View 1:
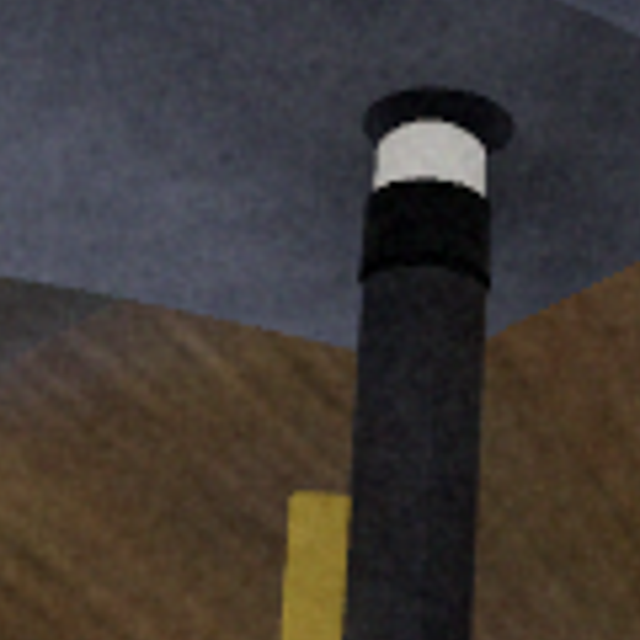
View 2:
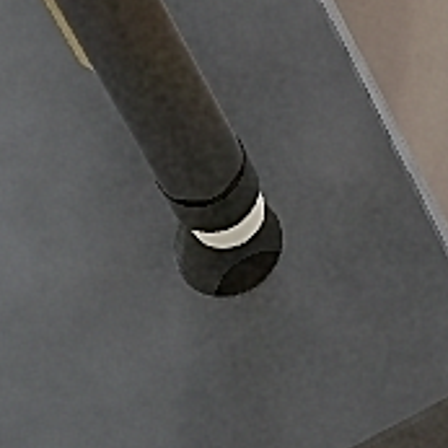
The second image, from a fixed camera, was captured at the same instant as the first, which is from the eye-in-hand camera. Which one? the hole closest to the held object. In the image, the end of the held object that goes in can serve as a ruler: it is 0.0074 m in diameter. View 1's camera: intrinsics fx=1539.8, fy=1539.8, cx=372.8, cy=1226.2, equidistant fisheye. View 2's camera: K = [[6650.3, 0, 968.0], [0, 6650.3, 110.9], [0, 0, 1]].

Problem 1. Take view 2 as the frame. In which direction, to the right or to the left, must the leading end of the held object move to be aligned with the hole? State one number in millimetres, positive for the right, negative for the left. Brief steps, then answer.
Leading end at (228, 216), hole at (227, 244)
Gap along the axis ≈ 2.2 mm
Pushed straight in, it lands at (235, 226)
Its miss has a component of 7.1 px to the right
Scale that way ≈ 12.1 px/mm
Offset = 7.1 / 12.1 = 0.6 mm
Answer: -0.6
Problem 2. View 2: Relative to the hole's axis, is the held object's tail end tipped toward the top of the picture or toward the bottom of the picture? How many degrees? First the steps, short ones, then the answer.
Leading end at (228, 216)
30 mm back along its center line: (139, 55)
If it were straight, that would be at (131, 70)
The difference has a component of 15.2 px toward the top of the picture
At about 12.05 px/mm, that's 15.2 / 12.05 = 1.3 mm
Its tail end leans asin(1.3 / 30) = 2° that way, so its leading end points toward the bottom of the picture
Answer: up, 2°
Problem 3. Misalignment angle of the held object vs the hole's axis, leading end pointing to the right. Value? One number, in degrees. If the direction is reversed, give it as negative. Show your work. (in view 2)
Leading end at (228, 216)
30 mm back along its center line: (139, 55)
If it were straight, that would be at (131, 70)
The difference has a component of 6.4 px to the right
At about 12.77 px/mm, that's 6.4 / 12.77 = 0.5 mm
Its tail end leans asin(0.5 / 30) = 1° that way, so its leading end points to the left
Answer: -1
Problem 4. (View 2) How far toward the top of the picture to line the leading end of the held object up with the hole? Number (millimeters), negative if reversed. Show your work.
Leading end at (228, 216), hole at (227, 244)
Gap along the axis ≈ 2.2 mm
Pushed straight in, it lands at (235, 226)
Its miss has a component of 17.5 px toward the top of the picture
Scale that way ≈ 11.52 px/mm
Offset = 17.5 / 11.52 = 1.5 mm
Answer: -1.5
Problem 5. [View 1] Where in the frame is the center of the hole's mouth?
(438, 126)
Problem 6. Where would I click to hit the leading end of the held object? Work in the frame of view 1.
(432, 142)
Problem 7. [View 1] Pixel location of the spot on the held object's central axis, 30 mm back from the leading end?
(406, 605)
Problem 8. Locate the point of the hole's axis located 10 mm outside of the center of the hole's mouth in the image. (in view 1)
(432, 264)
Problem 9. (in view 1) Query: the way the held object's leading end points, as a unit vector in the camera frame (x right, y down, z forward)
[0.05, -0.99, -0.11]
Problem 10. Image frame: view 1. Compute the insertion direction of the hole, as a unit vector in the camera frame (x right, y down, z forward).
[0.05, -0.99, -0.16]
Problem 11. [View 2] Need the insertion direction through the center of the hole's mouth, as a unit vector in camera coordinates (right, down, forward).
[0.15, 0.38, 0.91]
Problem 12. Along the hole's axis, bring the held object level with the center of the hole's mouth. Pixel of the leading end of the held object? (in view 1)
(433, 112)
